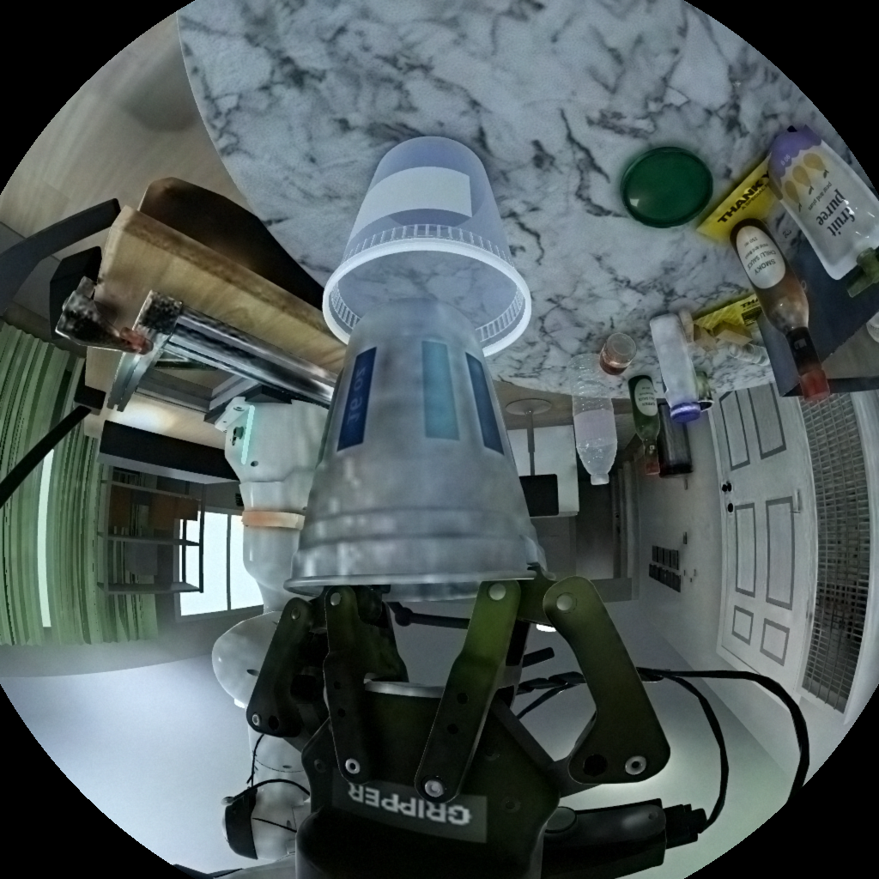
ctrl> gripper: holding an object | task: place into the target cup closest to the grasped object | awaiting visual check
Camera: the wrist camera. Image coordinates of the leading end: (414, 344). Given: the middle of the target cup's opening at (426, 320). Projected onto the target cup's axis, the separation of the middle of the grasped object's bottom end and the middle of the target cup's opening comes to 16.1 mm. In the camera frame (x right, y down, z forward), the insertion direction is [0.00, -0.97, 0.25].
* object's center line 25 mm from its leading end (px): (414, 379)
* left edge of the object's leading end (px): (353, 345)
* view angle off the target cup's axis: 56.0 deg
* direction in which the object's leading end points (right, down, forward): [-0.05, -0.86, 0.50]
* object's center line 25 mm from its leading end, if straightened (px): (413, 387)
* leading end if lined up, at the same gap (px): (425, 345)
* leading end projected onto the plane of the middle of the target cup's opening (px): (415, 319)
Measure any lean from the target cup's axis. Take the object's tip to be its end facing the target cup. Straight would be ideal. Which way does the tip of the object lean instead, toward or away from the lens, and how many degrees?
Away from the lens, 16.1°
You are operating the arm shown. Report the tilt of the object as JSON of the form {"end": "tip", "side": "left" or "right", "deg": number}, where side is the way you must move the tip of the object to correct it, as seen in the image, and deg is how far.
{"end": "tip", "side": "right", "deg": 2.0}
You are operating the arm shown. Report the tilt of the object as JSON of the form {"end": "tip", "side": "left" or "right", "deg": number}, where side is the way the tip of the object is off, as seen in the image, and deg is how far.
{"end": "tip", "side": "left", "deg": 2.0}
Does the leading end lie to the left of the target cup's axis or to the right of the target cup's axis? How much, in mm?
6.0 mm left
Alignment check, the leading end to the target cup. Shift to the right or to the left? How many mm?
6.0 mm right
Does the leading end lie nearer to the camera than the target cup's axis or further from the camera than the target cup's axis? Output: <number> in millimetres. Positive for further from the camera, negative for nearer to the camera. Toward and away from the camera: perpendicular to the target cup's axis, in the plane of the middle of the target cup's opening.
-0.3
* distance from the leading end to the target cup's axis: 6.0 mm
